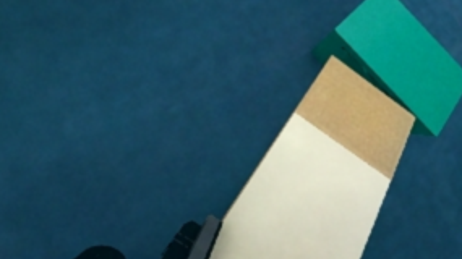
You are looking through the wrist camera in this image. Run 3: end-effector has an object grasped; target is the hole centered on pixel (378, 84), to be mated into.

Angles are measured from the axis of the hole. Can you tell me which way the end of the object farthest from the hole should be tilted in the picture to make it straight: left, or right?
Left

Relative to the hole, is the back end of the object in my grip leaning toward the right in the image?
Yes

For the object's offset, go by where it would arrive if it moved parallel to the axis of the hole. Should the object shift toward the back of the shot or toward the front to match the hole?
Toward the back

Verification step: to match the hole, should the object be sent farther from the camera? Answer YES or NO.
YES
